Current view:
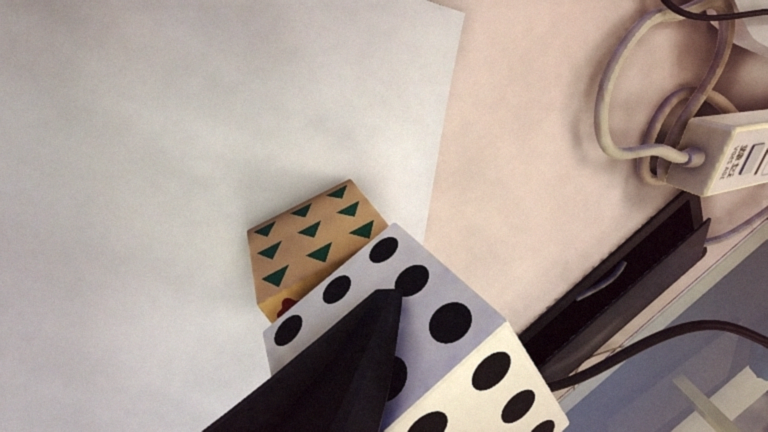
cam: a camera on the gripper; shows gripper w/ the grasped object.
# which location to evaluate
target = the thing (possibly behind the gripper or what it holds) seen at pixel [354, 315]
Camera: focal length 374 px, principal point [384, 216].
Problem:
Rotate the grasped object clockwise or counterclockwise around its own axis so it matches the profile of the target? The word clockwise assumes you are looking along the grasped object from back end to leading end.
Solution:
Clockwise
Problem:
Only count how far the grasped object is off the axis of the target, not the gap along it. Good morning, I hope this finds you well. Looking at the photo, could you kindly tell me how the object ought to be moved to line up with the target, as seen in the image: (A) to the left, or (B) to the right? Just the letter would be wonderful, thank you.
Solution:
A
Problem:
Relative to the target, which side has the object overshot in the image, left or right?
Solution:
Right
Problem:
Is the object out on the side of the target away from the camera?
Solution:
No
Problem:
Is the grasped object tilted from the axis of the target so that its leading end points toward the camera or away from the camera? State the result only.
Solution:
Away
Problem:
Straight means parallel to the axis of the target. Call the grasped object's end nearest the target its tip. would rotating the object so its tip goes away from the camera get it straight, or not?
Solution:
no
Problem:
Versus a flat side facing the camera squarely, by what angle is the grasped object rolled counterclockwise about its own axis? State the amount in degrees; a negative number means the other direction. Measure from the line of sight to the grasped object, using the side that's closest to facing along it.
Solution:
9
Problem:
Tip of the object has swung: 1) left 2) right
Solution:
1
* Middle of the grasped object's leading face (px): [372, 320]
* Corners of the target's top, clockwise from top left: [255, 305], [394, 231], [431, 322], [320, 387]
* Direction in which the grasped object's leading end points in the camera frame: [-0.40, -0.36, 0.84]
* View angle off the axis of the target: 46°
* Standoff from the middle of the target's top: 13.6 mm
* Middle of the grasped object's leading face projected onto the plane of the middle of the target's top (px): [361, 297]
